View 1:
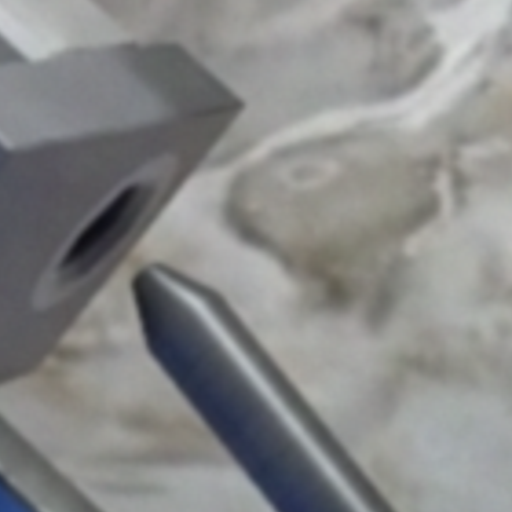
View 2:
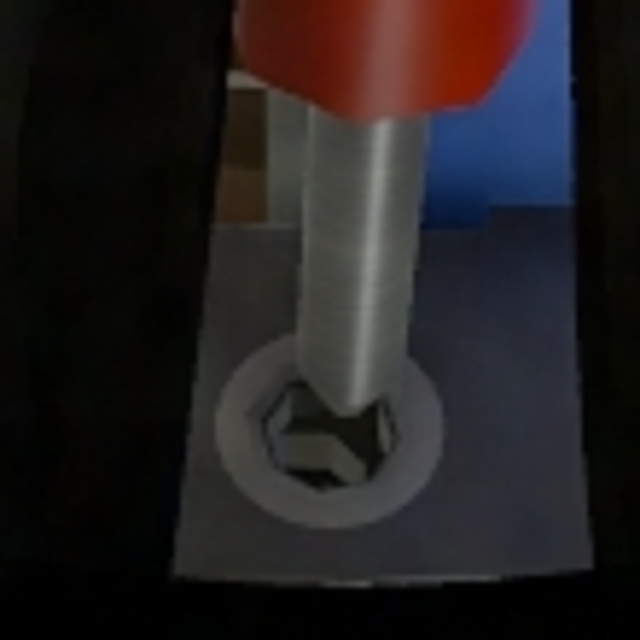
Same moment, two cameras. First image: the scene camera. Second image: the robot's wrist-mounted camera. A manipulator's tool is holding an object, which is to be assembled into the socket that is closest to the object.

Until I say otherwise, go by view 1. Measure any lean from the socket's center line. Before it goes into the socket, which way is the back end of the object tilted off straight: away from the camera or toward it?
The back end is tilted 2° away from the camera.
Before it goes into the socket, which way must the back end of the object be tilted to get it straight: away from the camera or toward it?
The back end must be tilted 2° toward the camera.
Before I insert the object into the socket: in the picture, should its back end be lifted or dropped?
Lifted
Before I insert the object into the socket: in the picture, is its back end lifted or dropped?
Dropped
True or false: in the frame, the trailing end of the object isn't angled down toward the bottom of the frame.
False
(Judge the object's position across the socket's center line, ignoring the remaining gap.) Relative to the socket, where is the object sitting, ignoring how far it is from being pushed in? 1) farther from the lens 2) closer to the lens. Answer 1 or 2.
2
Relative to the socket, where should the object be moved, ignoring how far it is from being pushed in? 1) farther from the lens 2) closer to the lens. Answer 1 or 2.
1
